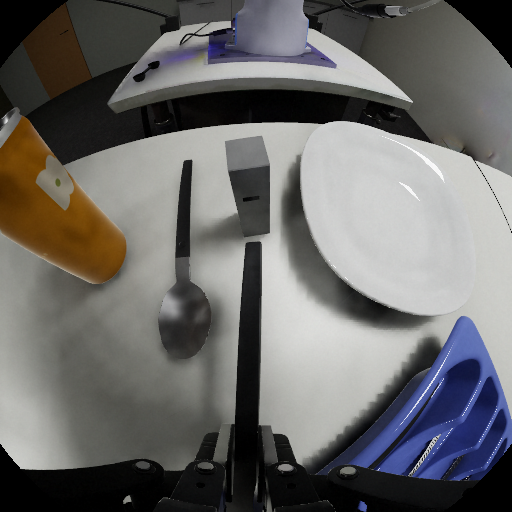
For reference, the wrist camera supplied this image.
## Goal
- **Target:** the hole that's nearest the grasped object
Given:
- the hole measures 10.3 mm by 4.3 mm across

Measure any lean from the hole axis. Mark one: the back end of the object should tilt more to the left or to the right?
right

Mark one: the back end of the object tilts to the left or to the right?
left

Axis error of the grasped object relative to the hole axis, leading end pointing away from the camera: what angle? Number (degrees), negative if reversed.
2

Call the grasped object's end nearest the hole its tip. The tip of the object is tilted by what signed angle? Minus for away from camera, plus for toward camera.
-2°

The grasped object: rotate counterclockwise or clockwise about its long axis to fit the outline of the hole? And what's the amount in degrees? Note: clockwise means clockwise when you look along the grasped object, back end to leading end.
Can't tell exactly from this view: somewhere between 17 degrees clockwise and 10 degrees counterclockwise. I'd look again from closer, or from another side.

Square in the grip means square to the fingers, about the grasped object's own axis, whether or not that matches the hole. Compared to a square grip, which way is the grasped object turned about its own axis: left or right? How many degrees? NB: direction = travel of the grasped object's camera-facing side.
Can't tell exactly from this view: somewhere between 26 degrees left and 2 degrees right. I'd look again from closer, or from another side.

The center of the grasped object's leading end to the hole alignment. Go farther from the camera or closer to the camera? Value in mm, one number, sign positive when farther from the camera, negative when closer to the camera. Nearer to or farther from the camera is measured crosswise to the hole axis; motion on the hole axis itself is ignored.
6.4

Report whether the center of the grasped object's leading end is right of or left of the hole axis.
left

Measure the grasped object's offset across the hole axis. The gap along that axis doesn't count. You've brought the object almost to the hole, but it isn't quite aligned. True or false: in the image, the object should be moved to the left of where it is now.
False
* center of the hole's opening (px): [251, 198]
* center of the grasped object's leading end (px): [253, 242]
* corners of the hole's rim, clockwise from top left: [242, 198], [259, 195], [259, 199], [243, 202]
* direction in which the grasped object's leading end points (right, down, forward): [0.04, -0.92, 0.38]
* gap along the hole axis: 32.4 mm
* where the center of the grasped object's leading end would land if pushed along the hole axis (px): [246, 193]
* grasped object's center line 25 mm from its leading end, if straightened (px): [261, 288]
